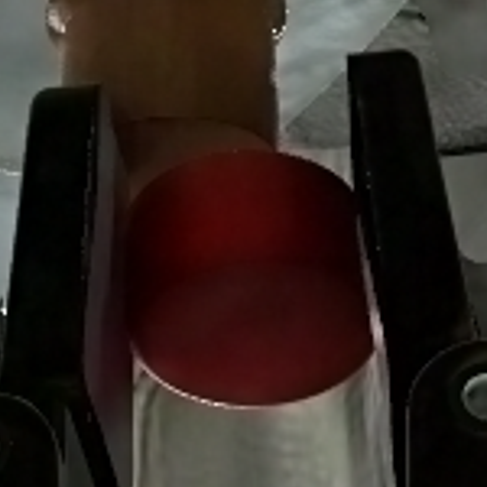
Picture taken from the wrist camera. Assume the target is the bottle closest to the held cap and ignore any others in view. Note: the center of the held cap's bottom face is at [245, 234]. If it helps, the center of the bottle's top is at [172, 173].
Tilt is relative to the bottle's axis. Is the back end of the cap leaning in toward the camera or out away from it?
toward
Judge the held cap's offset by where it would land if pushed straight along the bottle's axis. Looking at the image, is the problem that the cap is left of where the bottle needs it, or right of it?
It's right of it.
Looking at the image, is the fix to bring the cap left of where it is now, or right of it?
The fix is to bring it left.
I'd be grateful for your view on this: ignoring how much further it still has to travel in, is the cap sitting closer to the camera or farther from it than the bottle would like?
closer
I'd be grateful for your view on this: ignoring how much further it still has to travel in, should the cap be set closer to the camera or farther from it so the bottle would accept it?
farther
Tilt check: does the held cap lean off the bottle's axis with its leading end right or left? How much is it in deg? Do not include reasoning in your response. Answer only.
right, 1 deg
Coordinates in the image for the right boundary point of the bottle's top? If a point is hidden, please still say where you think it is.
[283, 169]
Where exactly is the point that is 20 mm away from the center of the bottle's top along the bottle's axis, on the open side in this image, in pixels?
[177, 356]
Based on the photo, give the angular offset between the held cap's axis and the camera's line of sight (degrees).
51 deg
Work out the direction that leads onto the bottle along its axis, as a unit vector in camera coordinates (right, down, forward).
[-0.03, -0.84, 0.55]
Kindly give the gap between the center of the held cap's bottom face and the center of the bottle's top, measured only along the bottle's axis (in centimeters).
0.85 cm
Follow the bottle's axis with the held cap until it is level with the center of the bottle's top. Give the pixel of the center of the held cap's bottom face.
[241, 159]
